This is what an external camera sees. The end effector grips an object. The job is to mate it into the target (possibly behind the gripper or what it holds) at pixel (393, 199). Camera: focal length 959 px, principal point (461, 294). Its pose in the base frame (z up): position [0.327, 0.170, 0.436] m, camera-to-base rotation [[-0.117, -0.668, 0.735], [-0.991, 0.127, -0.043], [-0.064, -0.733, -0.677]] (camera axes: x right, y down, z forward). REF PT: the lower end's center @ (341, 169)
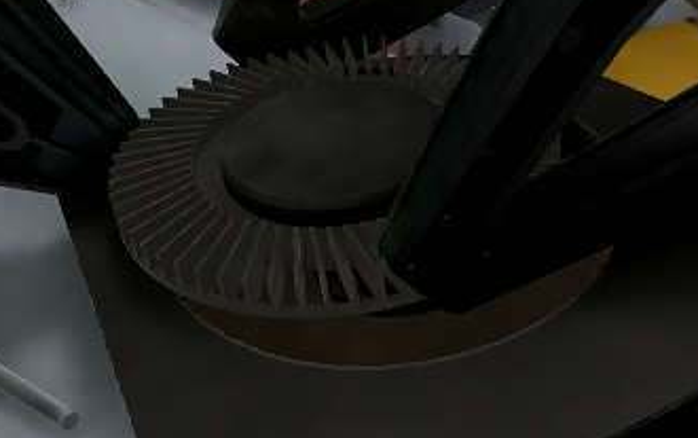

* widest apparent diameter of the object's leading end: 446 px
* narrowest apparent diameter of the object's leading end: 248 px
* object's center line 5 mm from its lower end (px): (336, 137)
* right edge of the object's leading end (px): (555, 140)
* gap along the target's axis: 2.2 mm
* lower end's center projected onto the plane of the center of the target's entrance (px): (343, 182)
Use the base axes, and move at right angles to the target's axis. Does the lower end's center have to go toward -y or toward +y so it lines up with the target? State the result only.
-y
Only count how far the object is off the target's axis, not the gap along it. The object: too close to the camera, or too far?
Too far
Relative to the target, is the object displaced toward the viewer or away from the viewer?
Away from the viewer
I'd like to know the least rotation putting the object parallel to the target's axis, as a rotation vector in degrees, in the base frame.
[-1, -1, 0]
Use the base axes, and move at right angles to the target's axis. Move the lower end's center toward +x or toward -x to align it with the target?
-x
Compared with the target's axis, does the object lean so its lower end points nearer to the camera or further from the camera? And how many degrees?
1° nearer
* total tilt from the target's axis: 2°
